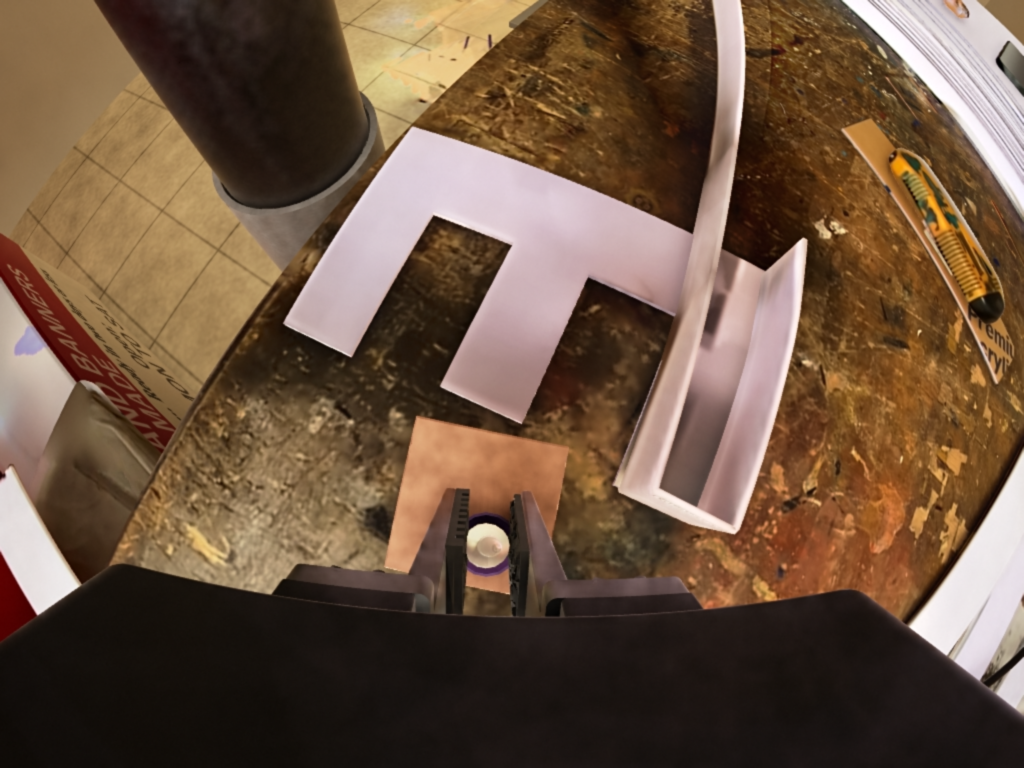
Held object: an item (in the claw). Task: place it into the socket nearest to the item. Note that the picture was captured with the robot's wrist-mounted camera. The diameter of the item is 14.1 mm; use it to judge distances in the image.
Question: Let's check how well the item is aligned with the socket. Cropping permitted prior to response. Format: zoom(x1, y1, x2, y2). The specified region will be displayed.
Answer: zoom(430, 490, 550, 610)
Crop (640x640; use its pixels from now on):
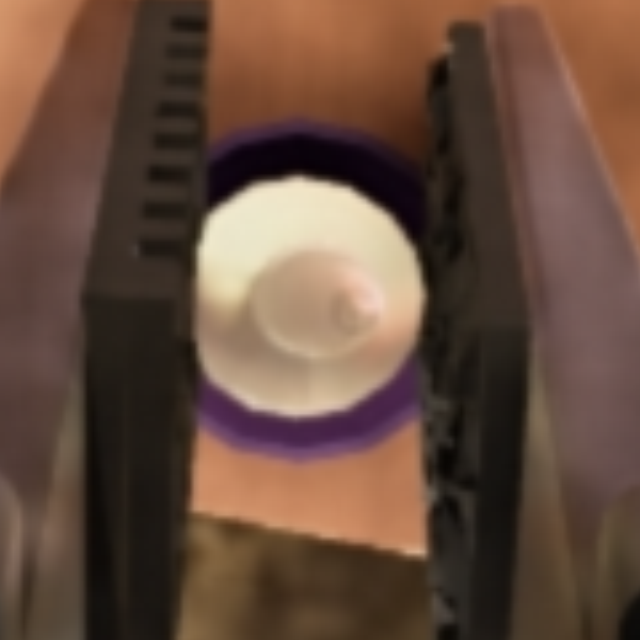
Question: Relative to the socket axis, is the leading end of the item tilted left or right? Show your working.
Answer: Leading end at (298, 297)
50 mm back along its center line: (325, 304)
If it were straight, that would be at (290, 417)
The difference has a component of 35.1 px right
At about 24.66 px/mm, that's 35.1 / 24.66 = 1.4 mm
Its tail end leans asin(1.4 / 50) = 2° that way, so its leading end points left
So: Left
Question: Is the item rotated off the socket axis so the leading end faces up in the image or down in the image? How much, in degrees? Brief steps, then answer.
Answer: Leading end at (298, 297)
50 mm back along its center line: (325, 304)
If it were straight, that would be at (290, 417)
The difference has a component of 112.4 px up in the image
At about 23.99 px/mm, that's 112.4 / 23.99 = 4.7 mm
Its tail end leans asin(4.7 / 50) = 5° that way, so its leading end points down in the image
So: 5° down
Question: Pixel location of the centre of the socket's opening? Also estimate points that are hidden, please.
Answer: (300, 291)
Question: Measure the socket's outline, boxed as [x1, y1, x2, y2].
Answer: [143, 136, 458, 444]
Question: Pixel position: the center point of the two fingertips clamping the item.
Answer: (306, 193)
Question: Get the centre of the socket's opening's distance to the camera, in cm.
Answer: 16.3 cm
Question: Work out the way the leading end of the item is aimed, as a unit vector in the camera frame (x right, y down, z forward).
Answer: [-0.07, 0.31, 0.95]
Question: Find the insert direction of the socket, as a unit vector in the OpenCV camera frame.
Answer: [-0.05, 0.22, 0.97]
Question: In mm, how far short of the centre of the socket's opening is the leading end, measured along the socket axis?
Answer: Unclear when looking along the axis: probably 0 to 17 mm. A side view would help.
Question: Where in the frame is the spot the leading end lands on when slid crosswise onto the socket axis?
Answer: (300, 296)
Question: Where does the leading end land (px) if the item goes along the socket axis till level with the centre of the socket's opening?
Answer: (298, 292)
